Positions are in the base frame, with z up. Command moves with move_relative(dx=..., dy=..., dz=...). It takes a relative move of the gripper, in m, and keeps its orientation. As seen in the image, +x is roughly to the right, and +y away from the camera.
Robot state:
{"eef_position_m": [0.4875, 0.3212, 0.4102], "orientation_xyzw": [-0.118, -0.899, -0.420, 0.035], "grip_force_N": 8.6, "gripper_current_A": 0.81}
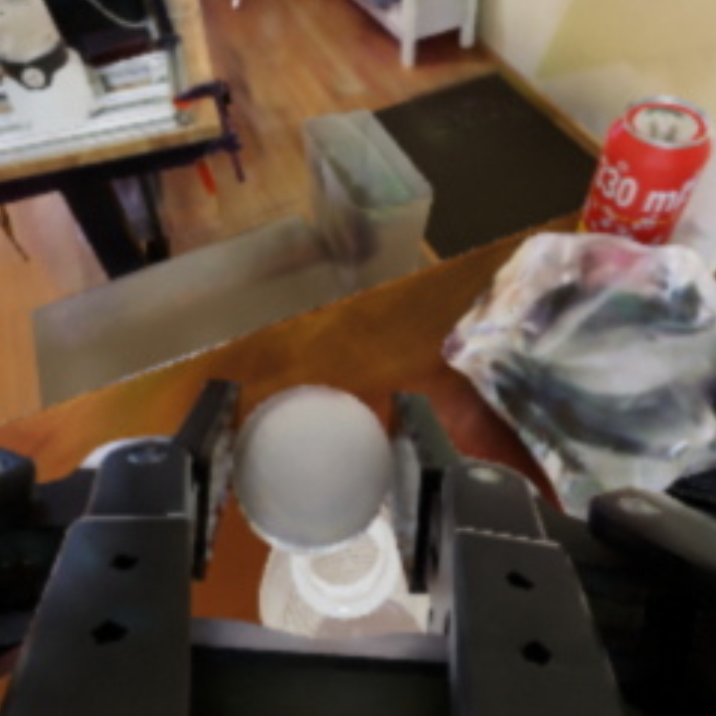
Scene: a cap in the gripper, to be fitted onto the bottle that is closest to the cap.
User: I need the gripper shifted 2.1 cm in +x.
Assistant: move_relative(dx=0.0210, dy=0.0000, dz=0.0000)

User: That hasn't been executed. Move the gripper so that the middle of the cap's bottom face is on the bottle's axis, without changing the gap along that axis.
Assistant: move_relative(dx=0.0028, dy=0.0049, dz=0.0000)
